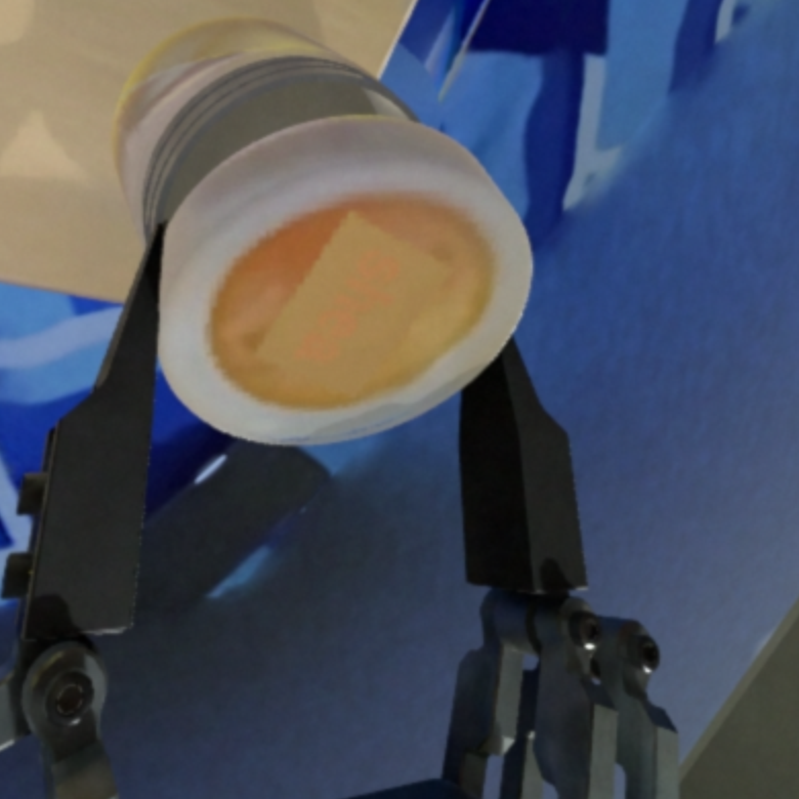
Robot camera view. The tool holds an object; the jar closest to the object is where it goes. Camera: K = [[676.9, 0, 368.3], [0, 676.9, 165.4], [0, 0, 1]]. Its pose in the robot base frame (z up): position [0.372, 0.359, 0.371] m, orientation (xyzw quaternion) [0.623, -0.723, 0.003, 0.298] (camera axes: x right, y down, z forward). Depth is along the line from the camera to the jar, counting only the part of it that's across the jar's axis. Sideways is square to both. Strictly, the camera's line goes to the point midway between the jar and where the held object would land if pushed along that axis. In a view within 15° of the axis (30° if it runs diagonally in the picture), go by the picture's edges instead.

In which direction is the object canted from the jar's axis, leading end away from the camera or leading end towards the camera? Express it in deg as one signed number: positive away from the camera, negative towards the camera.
-3

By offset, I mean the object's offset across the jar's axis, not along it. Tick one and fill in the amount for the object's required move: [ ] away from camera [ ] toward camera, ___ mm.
Toward camera, 6.5 mm

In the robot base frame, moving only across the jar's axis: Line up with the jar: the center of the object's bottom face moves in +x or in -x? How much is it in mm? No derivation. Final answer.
6.5 mm +x

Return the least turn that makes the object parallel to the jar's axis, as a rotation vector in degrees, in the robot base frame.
[10, 9, 0]

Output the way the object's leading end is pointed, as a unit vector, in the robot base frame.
[0.16, -0.18, -0.97]

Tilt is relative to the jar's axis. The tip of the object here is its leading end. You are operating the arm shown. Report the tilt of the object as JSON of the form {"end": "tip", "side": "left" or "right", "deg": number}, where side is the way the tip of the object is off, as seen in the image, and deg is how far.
{"end": "tip", "side": "right", "deg": 14}

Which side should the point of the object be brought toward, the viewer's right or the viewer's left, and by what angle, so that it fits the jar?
The viewer's left, 14°
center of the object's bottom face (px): [337, 267]
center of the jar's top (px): [309, 220]
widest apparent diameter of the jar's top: 306 px
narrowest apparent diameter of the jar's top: 252 px
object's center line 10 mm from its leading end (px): [350, 302]
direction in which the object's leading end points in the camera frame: [-0.27, -0.54, 0.80]
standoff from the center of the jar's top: 9.5 mm
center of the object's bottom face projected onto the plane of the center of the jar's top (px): [319, 245]
